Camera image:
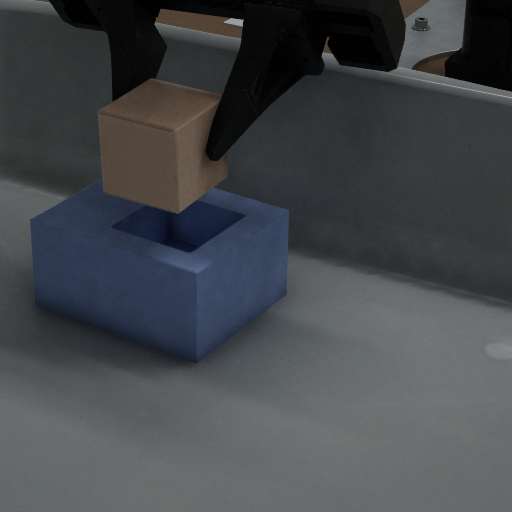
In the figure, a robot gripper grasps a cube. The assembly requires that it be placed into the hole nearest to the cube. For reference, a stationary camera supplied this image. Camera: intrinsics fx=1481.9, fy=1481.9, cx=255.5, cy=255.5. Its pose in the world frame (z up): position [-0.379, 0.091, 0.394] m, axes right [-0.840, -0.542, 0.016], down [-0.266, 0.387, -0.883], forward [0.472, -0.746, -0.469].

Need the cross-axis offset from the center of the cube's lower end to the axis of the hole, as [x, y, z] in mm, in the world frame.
[2.0, -13.2, 0.0]
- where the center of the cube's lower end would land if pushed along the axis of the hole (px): x=166, y=231
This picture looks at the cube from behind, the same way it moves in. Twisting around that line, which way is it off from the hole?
Counterclockwise.
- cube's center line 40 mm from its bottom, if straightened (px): x=165, y=110
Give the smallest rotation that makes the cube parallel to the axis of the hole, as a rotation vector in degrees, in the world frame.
[3, 0, 0]
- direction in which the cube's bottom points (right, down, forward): [0.01, 0.86, 0.50]
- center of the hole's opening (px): x=178, y=221
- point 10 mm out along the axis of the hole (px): x=178, y=203
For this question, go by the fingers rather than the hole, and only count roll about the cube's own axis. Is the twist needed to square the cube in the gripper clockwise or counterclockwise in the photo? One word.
counterclockwise
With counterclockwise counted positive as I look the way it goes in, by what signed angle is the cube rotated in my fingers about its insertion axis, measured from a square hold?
-10°
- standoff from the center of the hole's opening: 26 mm
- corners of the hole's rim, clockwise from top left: x=109, y=227, x=168, y=191, x=247, y=215, x=190, y=253
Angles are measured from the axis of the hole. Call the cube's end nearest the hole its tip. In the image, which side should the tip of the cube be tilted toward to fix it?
Left
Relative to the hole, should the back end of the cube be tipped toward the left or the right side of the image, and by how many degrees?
Toward the right side, 2 degrees
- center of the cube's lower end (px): x=166, y=185
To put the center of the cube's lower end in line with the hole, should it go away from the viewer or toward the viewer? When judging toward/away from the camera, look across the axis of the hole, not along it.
away
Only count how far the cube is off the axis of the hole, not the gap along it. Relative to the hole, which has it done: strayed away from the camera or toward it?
toward
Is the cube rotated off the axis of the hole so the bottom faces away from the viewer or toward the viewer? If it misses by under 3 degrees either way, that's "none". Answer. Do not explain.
none
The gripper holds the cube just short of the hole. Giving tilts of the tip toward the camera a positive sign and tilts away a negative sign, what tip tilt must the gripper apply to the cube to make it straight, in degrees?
+2°
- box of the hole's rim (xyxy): [109, 191, 247, 253]
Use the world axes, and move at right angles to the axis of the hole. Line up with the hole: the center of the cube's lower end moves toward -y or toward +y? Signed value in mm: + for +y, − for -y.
-13
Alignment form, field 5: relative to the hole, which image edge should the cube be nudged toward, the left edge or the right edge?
Right edge
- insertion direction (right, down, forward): [-0.02, 0.88, 0.47]
